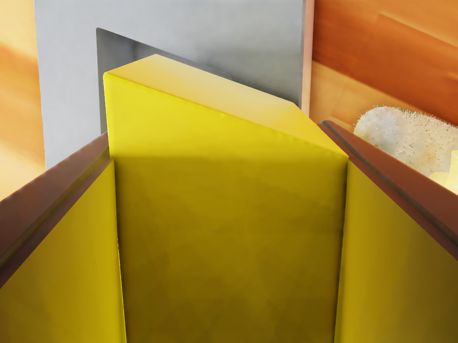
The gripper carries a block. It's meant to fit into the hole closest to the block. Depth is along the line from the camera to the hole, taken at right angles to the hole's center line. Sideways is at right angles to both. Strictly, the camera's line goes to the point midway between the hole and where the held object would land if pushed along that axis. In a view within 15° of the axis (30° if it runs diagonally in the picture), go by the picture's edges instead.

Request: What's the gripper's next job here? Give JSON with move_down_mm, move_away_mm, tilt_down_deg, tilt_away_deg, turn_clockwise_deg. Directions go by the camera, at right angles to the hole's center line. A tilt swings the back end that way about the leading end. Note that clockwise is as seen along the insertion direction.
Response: {"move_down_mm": -11.1, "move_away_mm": 12.2, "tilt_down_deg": -13, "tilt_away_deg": 10, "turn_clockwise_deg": 0}
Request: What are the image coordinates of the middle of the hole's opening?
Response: (164, 147)
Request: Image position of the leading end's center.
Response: (226, 175)
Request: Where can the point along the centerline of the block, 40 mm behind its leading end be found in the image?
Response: (231, 274)
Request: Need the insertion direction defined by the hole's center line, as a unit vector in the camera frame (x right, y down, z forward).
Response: [0.22, -0.20, 0.96]
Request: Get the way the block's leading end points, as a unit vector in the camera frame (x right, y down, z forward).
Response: [-0.04, -0.32, 0.95]
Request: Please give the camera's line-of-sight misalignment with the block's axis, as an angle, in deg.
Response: 17°
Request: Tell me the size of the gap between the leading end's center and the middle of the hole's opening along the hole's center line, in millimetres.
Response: 6.5 mm
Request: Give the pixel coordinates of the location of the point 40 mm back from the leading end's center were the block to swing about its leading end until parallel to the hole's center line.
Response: (146, 234)
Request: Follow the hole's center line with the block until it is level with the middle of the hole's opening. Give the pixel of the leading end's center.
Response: (233, 170)
